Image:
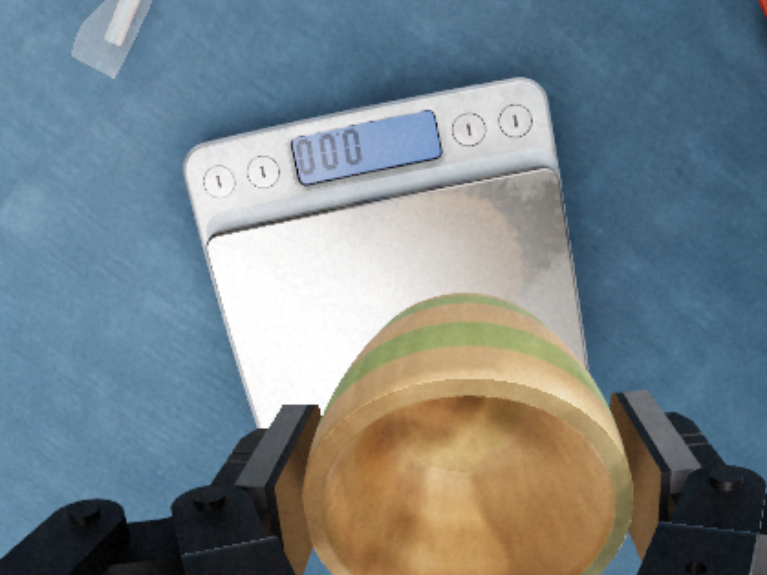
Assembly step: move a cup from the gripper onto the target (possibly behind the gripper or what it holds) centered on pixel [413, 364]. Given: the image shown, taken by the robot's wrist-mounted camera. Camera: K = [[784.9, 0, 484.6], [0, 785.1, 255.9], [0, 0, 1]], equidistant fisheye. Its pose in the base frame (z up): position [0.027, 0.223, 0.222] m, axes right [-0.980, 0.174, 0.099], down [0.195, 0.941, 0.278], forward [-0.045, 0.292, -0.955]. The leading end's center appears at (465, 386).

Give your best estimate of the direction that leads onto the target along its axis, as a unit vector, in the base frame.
[0.00, 0.00, -1.00]
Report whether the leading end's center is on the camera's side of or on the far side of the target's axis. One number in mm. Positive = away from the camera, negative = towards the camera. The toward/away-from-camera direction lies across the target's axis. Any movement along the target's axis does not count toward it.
-13.5
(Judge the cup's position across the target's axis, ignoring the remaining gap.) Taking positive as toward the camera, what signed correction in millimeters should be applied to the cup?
-13.5 mm
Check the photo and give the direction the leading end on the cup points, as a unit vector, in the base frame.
[-0.07, -0.08, -0.99]
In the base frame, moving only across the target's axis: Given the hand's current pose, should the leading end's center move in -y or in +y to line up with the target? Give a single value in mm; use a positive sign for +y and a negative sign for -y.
12.1
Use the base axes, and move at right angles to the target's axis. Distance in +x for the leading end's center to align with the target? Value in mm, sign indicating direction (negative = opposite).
13.8
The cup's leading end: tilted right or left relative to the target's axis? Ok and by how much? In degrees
right, 4°
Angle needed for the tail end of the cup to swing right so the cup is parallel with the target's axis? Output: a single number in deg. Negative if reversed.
4
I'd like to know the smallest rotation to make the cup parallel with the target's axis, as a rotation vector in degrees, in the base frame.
[5, -4, 0]
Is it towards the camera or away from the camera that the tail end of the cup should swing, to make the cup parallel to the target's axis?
towards
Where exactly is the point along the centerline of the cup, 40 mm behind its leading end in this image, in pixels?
(469, 500)
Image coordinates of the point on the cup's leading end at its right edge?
(570, 379)
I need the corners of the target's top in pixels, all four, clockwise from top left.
(200, 236), (559, 163), (602, 469), (292, 528)
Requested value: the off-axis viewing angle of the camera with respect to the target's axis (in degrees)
24°
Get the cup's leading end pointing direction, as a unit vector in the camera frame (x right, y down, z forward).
[-0.04, -0.37, 0.93]
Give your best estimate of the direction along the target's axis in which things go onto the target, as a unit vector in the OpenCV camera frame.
[-0.10, -0.28, 0.96]
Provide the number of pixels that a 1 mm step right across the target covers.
3.5
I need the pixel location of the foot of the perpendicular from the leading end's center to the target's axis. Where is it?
(416, 444)
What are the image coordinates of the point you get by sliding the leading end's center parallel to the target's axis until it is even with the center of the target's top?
(452, 315)
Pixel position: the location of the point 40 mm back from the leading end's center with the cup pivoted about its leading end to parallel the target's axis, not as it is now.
(482, 483)
